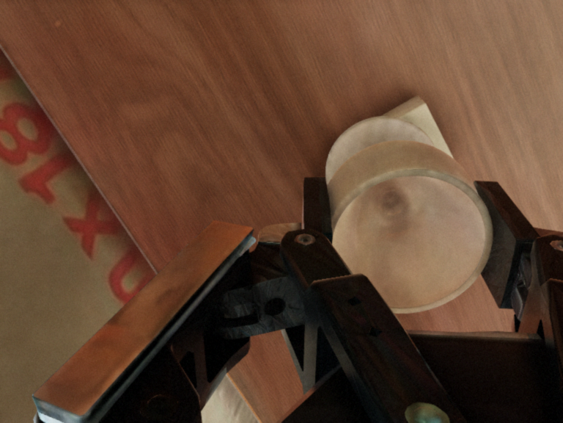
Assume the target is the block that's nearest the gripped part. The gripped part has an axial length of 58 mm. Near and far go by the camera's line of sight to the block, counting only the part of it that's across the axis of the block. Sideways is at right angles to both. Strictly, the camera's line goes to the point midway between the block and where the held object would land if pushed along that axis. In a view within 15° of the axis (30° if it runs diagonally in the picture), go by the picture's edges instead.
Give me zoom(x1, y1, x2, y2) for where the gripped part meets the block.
zoom(220, 50, 460, 290)
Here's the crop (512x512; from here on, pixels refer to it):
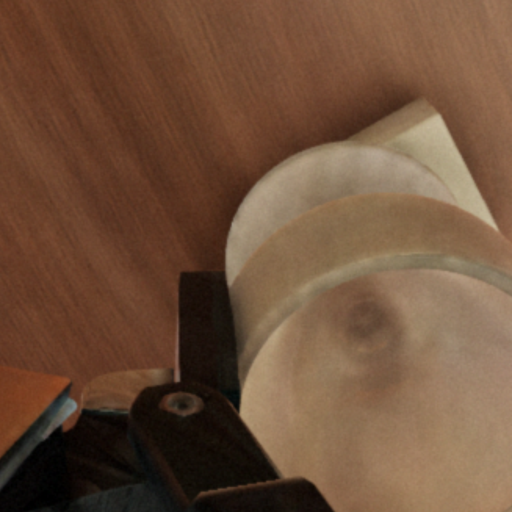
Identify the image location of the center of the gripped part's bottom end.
(343, 253)
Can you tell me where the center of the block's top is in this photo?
(400, 224)
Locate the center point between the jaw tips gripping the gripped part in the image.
(372, 328)
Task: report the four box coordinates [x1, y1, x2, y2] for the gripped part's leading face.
[225, 138, 463, 358]
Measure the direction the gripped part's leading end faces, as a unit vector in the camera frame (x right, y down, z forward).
[0.04, -0.45, 0.89]
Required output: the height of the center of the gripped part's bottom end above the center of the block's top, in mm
4 mm
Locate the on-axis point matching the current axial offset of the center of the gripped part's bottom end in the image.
(404, 231)
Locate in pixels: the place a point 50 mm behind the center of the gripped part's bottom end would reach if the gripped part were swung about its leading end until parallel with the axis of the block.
(396, 375)
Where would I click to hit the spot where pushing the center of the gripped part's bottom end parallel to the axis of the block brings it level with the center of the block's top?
(340, 247)
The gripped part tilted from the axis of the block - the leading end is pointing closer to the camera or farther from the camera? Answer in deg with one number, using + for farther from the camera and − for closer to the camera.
-2
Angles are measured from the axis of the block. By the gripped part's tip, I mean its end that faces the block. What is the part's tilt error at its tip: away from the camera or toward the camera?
The tip is off by 2° toward the camera.
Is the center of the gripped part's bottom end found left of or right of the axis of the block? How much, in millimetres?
Left, 11 mm
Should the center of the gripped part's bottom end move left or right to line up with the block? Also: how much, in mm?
Right, 11 mm
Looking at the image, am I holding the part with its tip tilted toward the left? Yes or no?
No
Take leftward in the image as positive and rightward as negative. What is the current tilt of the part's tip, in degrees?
-2°
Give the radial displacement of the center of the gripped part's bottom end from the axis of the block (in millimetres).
11 mm
